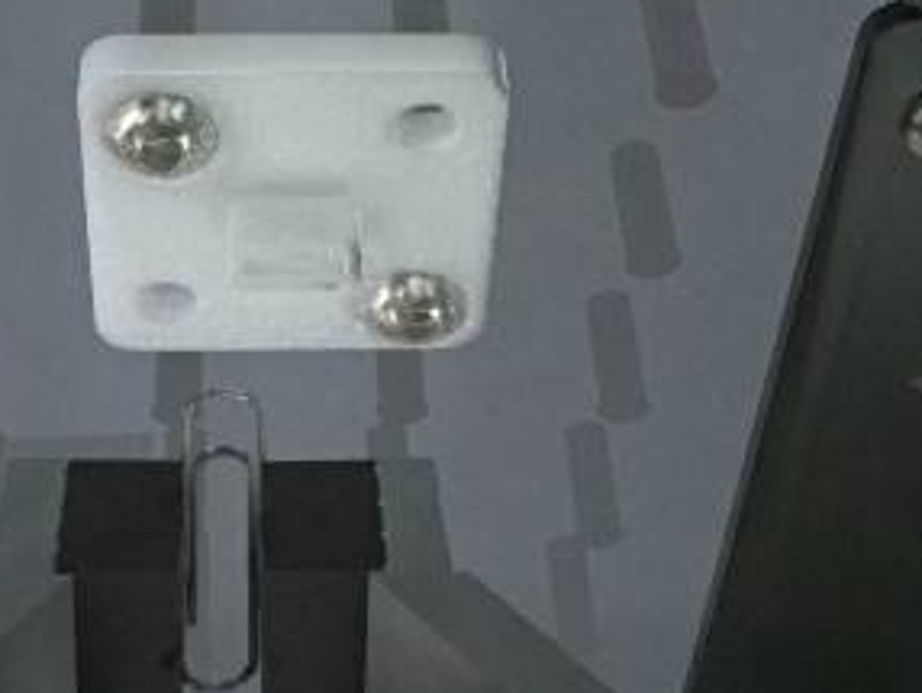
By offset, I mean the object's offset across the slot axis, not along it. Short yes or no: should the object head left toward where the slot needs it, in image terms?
No
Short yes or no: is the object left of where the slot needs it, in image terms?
Yes
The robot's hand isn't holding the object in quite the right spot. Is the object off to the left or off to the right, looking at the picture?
It's off to the left.
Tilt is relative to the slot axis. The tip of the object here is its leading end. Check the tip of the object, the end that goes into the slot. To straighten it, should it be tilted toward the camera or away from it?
Toward the camera
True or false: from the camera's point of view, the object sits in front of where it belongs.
False
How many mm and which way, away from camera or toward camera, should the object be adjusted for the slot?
1.9 mm toward the camera.
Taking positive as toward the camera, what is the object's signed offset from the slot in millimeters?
-1.9 mm
